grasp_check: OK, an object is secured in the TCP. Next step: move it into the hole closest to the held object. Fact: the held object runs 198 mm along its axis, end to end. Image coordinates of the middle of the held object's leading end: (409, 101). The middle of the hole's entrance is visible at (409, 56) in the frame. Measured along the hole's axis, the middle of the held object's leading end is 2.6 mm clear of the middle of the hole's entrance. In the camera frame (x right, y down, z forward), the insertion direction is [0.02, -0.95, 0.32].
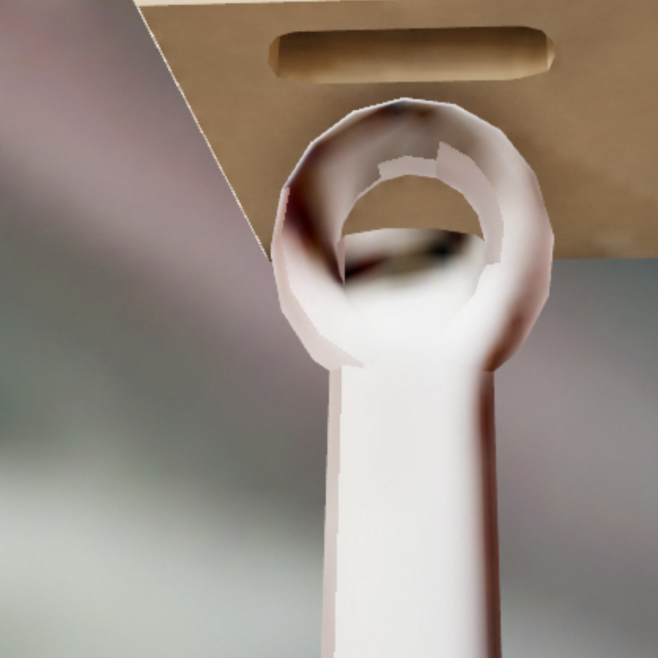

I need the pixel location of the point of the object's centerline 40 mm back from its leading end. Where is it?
(406, 518)
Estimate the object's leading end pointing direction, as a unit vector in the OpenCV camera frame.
[0.01, -0.96, 0.28]
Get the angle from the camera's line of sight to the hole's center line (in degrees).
53.0 deg
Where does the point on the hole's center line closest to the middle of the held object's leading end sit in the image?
(409, 79)
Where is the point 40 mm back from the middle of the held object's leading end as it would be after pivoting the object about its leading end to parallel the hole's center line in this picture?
(403, 516)
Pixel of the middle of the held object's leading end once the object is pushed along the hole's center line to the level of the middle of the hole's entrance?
(409, 78)
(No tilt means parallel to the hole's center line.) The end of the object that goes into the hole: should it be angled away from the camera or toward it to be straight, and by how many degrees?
Away from the camera, 2.1°
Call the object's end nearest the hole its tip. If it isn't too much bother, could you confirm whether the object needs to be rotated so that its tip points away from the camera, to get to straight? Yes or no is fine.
Yes
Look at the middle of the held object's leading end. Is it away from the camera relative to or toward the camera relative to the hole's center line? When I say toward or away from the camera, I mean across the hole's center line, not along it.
away
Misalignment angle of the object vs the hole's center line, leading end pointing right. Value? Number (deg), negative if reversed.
-0.4
